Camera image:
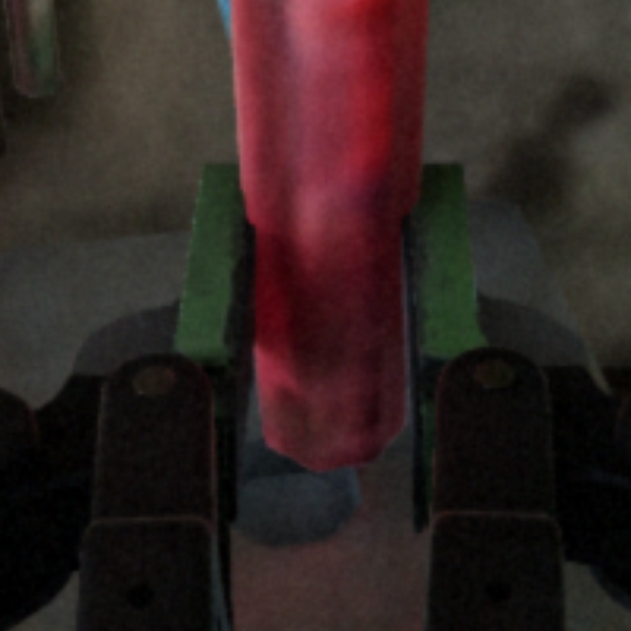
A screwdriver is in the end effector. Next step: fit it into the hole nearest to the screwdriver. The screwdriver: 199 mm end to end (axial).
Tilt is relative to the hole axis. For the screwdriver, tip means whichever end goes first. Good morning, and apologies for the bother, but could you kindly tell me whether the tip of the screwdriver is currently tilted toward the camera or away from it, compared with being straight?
Away
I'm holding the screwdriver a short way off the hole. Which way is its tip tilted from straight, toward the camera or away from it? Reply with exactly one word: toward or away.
away
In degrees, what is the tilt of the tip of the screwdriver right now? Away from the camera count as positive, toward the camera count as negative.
+3°
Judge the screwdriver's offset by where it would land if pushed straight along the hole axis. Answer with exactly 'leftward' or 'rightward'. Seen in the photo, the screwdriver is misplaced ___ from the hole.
rightward
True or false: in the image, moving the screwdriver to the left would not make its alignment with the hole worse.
True
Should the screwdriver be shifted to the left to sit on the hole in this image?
Yes
